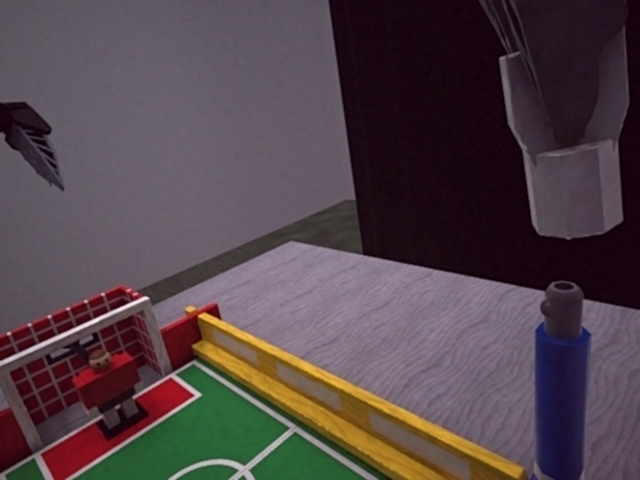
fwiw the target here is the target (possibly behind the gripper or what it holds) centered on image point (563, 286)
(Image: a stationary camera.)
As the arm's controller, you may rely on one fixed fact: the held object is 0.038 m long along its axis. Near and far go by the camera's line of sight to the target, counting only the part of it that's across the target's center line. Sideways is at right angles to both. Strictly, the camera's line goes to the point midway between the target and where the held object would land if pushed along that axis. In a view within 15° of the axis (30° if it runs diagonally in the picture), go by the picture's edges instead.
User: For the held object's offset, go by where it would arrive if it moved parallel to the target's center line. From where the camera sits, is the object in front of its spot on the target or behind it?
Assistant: in front

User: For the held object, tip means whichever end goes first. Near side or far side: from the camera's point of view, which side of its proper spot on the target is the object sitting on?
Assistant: Near side

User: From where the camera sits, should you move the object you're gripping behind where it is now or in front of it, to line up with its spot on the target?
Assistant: Behind

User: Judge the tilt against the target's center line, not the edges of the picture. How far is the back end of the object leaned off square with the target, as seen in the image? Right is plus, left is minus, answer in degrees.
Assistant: -6°

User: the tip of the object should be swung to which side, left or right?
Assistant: left

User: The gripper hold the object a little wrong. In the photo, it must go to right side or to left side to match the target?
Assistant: Left side

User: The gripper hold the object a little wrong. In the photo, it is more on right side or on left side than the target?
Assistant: Right side

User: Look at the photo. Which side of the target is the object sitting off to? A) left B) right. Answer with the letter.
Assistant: B
